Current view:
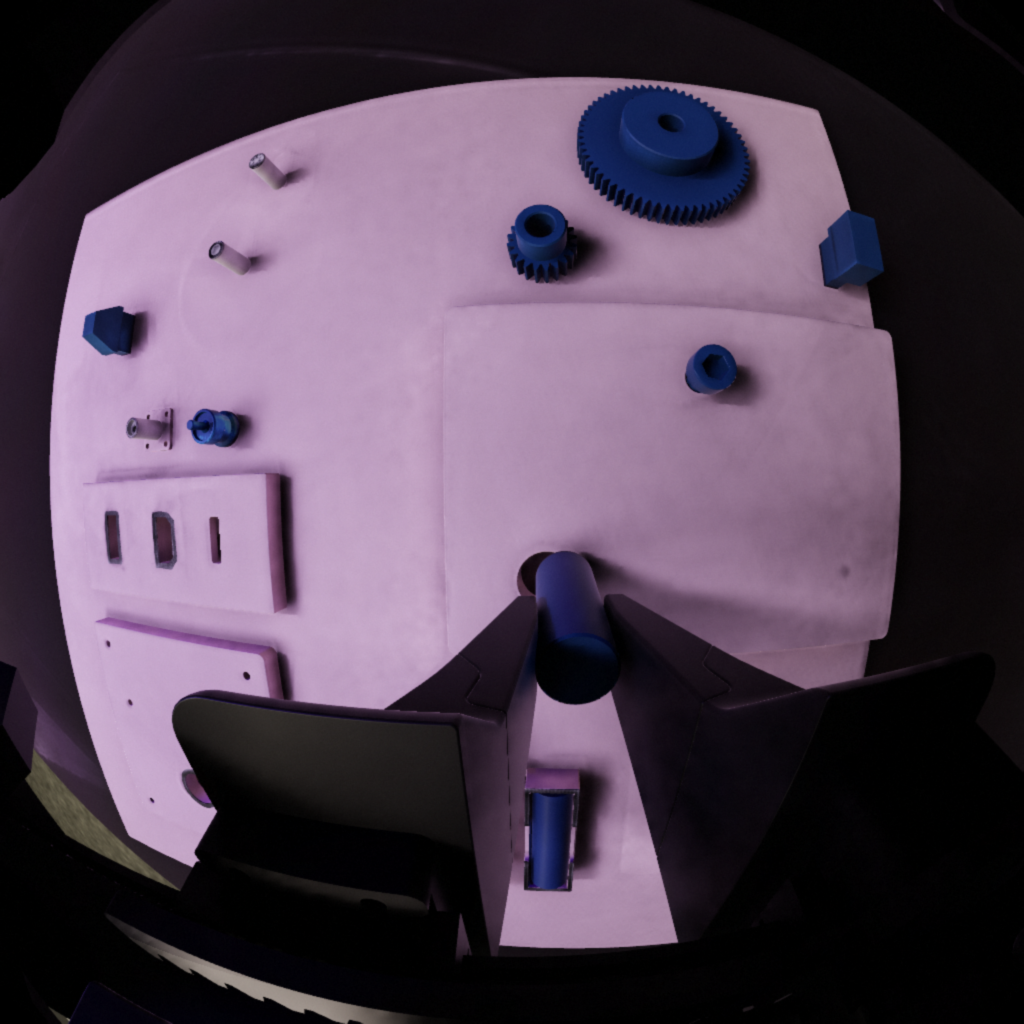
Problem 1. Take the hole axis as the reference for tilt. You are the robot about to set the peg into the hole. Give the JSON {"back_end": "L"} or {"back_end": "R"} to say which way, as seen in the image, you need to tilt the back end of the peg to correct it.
{"back_end": "L"}
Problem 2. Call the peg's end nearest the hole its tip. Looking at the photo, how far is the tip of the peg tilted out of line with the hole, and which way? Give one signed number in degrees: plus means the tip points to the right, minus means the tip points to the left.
-3°
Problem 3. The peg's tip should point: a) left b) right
b
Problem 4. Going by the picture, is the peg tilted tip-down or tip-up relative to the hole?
tip-up
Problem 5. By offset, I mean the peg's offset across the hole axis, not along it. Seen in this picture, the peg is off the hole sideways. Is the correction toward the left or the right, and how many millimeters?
Toward the left, 4.8 mm
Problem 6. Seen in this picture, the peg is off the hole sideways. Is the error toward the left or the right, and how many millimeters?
Toward the right, 4.8 mm
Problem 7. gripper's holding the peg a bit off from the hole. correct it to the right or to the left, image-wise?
to the left
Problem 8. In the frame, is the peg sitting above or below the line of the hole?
Above
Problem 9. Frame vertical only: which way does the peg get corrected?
Toward the bottom
